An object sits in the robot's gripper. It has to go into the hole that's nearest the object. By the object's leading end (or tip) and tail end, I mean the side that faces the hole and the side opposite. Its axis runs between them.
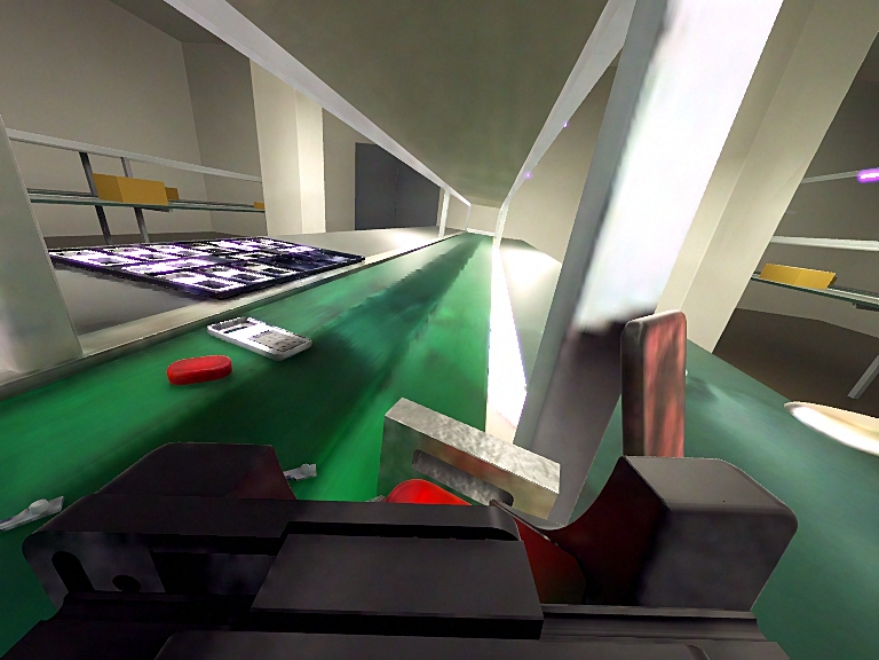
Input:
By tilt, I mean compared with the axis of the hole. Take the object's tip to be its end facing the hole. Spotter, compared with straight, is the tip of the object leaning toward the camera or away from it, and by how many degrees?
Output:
Toward the camera, 12°
